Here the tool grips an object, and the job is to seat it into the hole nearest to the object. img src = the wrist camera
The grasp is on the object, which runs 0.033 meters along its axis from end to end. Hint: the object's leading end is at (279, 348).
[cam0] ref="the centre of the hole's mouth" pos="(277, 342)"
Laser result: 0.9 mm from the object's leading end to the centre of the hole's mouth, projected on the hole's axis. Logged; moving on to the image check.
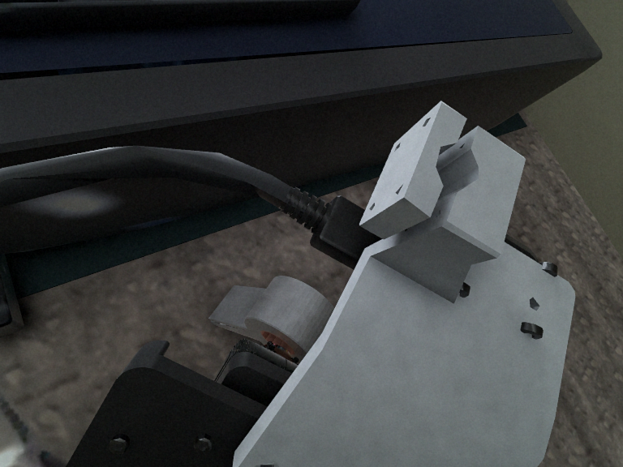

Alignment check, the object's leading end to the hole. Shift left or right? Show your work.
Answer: Leading end at (279, 348), hole at (277, 342)
Gap along the axis ≈ 0.9 mm
Pushed straight in, it lands at (280, 346)
Its miss has a component of 4.5 px right
Scale that way ≈ 2.05 px/mm
Offset = 4.5 / 2.05 = 2.2 mm
Answer: left
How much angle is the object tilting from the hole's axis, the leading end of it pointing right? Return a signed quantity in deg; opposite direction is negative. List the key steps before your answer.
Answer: Leading end at (279, 348)
10 mm back along its center line: (270, 367)
If it were straight, that would be at (268, 366)
The difference has a component of 3.0 px right
At about 2.1 px/mm, that's 3.0 / 2.1 = 1.4 mm
Its tail end leans asin(1.4 / 10) = 8° that way, so its leading end points left
Answer: -8
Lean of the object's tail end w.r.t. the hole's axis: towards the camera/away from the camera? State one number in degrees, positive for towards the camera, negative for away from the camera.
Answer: -3
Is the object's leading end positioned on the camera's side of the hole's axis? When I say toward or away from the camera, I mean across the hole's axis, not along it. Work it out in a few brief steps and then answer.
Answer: Leading end at (279, 348), hole at (277, 342)
Gap along the axis ≈ 0.9 mm
Pushed straight in, it lands at (280, 346)
Its miss has a component of 1.5 px away from the camera
Scale that way ≈ 0.52 px/mm
Offset = 1.5 / 0.52 = 2.9 mm
Answer: no
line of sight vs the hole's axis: 76°
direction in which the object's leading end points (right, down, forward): [0.38, -0.79, 0.48]
